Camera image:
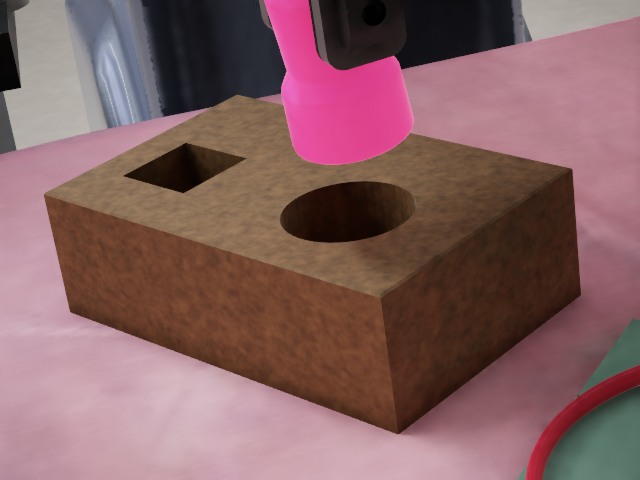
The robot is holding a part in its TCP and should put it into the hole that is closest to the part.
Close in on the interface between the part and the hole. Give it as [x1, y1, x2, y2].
[220, 20, 540, 340]
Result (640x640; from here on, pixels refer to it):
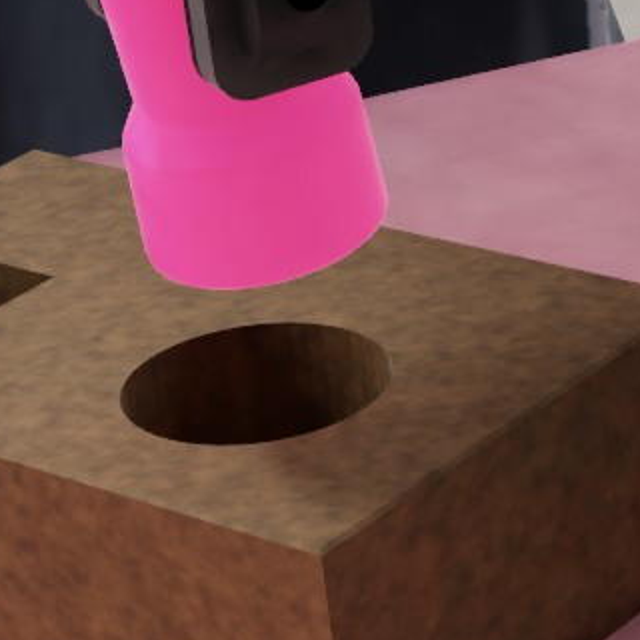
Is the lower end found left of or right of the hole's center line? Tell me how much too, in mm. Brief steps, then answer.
Lower end at (269, 236), hole at (255, 381)
Gap along the axis ≈ 28.1 mm
Pushed straight in, it lands at (293, 423)
Its miss has a component of 32.5 px right
Scale that way ≈ 7.19 px/mm
Offset = 32.5 / 7.19 = 4.5 mm
Answer: Right, 4.5 mm
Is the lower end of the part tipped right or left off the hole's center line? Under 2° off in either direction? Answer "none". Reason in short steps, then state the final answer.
Lower end at (269, 236)
10 mm back along its center line: (253, 169)
If it were straight, that would be at (260, 167)
The difference has a component of 7.5 px left
At about 7.57 px/mm, that's 7.5 / 7.57 = 1.0 mm
Its upper end leans asin(1.0 / 10) = 6° that way, so its lower end points right
Answer: Right
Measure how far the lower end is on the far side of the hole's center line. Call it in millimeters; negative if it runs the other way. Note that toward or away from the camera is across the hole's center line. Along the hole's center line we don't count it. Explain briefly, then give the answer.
Lower end at (269, 236), hole at (255, 381)
Gap along the axis ≈ 28.1 mm
Pushed straight in, it lands at (293, 423)
Its miss has a component of 46.7 px toward the camera
Scale that way ≈ 3.13 px/mm
Offset = 46.7 / 3.13 = 14.9 mm
Answer: -14.9
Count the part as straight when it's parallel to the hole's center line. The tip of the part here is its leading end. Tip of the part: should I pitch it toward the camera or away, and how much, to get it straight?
Toward, 2°
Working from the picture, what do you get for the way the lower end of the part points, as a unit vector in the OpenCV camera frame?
[0.22, 0.86, 0.47]
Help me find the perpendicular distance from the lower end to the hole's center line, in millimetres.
15.6 mm
